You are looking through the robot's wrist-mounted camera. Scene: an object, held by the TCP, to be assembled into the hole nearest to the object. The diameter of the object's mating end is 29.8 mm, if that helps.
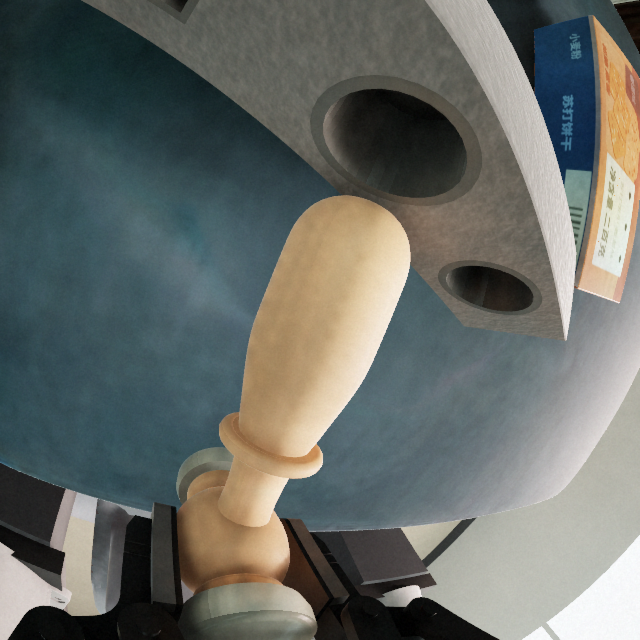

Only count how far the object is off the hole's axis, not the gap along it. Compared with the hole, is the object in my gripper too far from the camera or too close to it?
It's too far from the camera.
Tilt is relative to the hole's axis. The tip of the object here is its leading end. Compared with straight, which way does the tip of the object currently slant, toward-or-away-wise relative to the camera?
Toward the camera
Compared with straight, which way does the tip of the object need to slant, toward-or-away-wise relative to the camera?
Away from the camera
